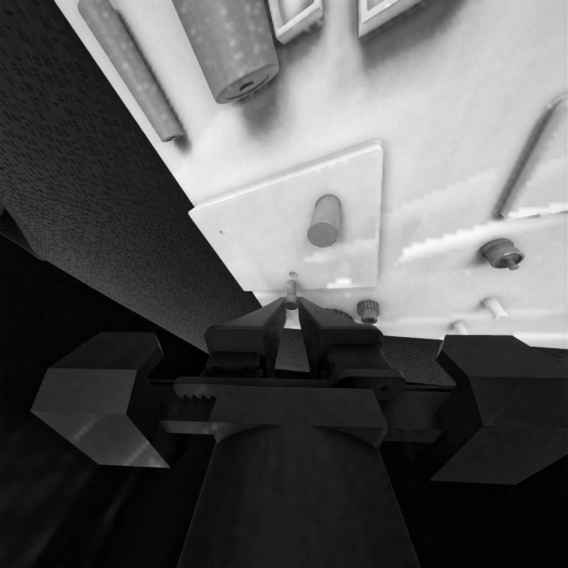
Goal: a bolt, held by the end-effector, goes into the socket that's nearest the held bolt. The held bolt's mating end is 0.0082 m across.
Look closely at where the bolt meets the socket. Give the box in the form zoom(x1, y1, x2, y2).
zoom(230, 230, 330, 330)
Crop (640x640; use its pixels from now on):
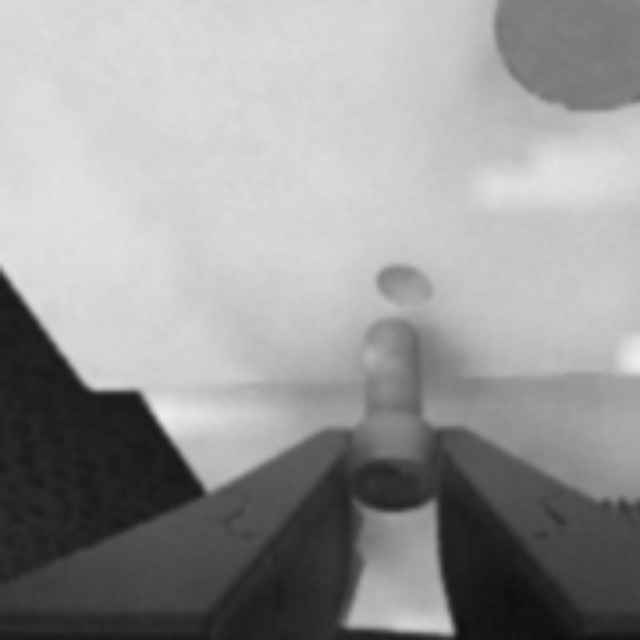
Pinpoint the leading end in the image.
(391, 336)
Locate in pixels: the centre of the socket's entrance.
(404, 287)
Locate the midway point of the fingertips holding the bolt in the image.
(402, 450)
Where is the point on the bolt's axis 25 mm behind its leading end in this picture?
(394, 467)
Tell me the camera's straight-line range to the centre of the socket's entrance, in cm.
16.8 cm
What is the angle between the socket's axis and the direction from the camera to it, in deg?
46 deg
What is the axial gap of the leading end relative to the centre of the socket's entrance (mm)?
8.9 mm
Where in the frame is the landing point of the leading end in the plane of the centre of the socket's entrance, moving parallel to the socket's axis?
(404, 296)
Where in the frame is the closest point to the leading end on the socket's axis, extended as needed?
(390, 326)
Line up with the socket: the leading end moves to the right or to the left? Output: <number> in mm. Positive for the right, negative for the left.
-0.6
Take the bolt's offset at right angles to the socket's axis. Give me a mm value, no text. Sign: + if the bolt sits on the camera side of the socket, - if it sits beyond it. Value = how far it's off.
-2.0
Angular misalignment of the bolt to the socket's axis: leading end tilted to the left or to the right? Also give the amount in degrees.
left, 14 deg
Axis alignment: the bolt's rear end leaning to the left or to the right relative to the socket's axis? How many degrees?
right, 14 deg
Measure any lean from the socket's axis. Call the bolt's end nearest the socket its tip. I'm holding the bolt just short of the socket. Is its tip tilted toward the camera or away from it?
Away from the camera.
